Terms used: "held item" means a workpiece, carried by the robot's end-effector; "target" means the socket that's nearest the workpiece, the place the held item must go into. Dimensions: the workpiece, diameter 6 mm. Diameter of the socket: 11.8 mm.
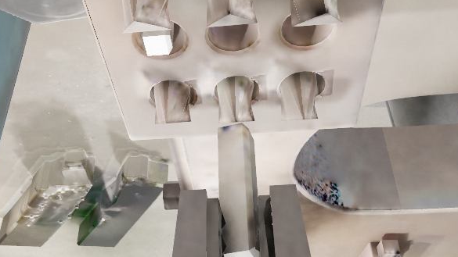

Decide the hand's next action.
It's lined up and straight, so push it straight in.
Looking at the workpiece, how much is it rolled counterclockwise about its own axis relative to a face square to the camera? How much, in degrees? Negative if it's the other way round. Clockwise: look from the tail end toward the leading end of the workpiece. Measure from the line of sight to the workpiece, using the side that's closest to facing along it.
15.2
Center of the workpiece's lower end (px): [236, 133]
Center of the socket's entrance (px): [233, 35]
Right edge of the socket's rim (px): [259, 33]
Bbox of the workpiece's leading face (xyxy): [217, 121, 255, 144]
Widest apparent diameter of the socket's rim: 52 px
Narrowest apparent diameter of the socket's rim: 38 px
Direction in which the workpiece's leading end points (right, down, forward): [-0.02, -0.80, 0.59]
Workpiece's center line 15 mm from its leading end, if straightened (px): [239, 199]
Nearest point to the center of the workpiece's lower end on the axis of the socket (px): [238, 133]
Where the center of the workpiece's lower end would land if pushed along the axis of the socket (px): [232, 34]
